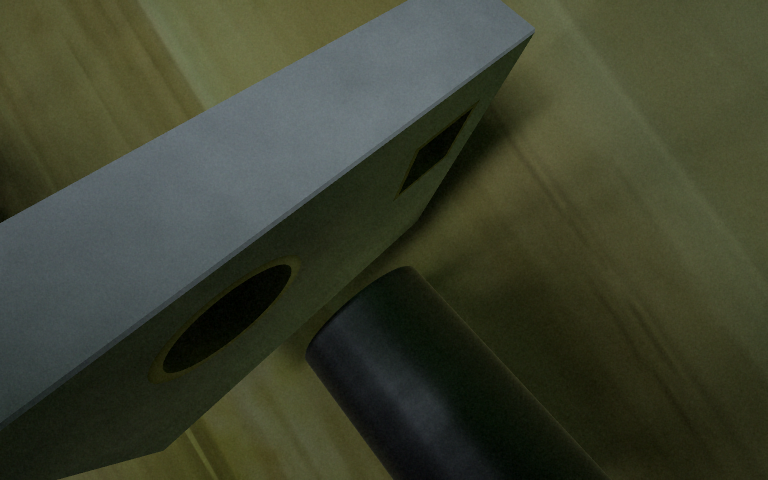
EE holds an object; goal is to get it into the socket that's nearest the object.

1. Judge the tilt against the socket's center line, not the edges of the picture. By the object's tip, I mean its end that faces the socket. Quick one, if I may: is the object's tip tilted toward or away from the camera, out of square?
Away
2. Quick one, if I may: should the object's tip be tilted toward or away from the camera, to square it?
Toward
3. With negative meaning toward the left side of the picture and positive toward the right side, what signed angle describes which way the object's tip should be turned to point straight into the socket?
-5°
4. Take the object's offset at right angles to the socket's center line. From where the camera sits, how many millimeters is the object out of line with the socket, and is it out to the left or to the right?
20.9 mm, to the right
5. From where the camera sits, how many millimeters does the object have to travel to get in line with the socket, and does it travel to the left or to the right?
20.9 mm, to the left
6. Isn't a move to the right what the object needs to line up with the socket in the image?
No
